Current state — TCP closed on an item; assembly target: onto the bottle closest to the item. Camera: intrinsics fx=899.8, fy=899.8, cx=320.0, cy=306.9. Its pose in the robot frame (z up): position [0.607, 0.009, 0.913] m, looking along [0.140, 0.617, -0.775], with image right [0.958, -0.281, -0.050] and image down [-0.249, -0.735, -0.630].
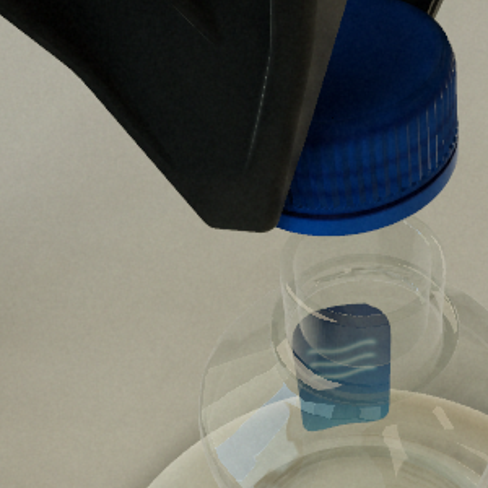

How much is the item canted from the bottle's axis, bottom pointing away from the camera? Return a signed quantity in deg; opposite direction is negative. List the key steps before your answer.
If it were straight, the item would be seen about 49° from end-on
It's seen about 51° from end-on
Its top leans 51 - 49 = 2° away from the camera, so its bottom points toward the camera
Final answer: -2
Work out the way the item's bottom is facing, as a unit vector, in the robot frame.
[0.05, -0.05, -1.00]
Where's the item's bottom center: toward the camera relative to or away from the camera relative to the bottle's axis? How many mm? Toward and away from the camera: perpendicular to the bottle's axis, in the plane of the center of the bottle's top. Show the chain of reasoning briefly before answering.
Bottom at (341, 156), bottle at (362, 260)
Gap along the axis ≈ 23.0 mm
Pushed straight on, it lands at (346, 266)
Its miss has a component of 5.5 px toward the camera
Scale that way ≈ 4.7 px/mm
Offset = 5.5 / 4.7 = 1.2 mm
Final answer: 1.2 mm toward
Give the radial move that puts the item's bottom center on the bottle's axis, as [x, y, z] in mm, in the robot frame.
[2.8, 0.4, 0.0]
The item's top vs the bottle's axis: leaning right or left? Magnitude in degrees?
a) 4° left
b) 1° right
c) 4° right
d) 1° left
a
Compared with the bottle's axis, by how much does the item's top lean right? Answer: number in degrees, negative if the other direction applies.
-4
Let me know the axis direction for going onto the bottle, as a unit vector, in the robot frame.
[0.00, 0.00, -1.00]
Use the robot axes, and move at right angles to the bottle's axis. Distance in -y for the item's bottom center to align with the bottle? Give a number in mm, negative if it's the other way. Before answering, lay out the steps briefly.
Move right ≈ 2.6 mm, along [0.96, -0.28, 0.00]
Move away from the camera ≈ 1.2 mm, along [0.28, 0.96, 0.00]
y: 2.6 × -0.28 + 1.2 × 0.96 = 0.4 mm
Final answer: -0.4
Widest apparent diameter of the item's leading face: 232 px
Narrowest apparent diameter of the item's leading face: 148 px
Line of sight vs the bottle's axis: 42°
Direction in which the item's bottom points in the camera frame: [0.12, 0.66, 0.75]
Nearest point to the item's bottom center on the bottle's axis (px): (359, 149)
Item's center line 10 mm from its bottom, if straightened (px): (338, 97)
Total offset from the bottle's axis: 2.8 mm
